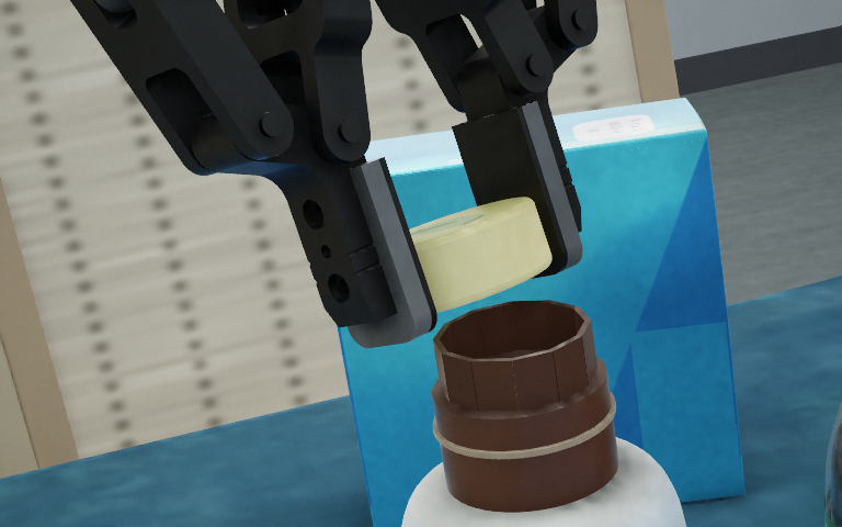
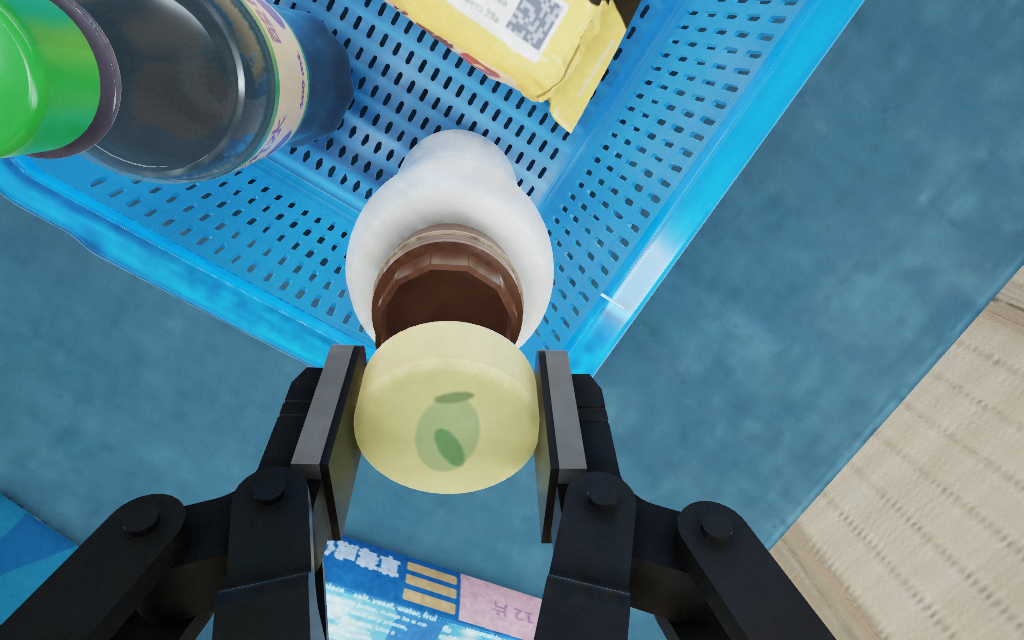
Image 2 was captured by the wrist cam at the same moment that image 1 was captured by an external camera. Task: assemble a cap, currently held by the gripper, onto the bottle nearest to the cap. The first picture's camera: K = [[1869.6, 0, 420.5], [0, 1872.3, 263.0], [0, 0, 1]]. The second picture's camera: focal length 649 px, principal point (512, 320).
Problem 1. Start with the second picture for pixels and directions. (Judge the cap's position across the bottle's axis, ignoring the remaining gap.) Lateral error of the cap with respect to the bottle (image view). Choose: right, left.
Right

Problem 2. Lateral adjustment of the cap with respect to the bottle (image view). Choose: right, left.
Left

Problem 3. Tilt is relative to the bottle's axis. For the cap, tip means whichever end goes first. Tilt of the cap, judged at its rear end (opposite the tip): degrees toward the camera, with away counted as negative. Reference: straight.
-16°

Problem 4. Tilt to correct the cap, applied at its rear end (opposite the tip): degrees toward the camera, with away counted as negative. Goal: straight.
16°

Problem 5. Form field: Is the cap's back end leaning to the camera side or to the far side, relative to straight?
The back end leans 16° to the far side.

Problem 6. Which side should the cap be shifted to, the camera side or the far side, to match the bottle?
The camera side, 10.7 mm.
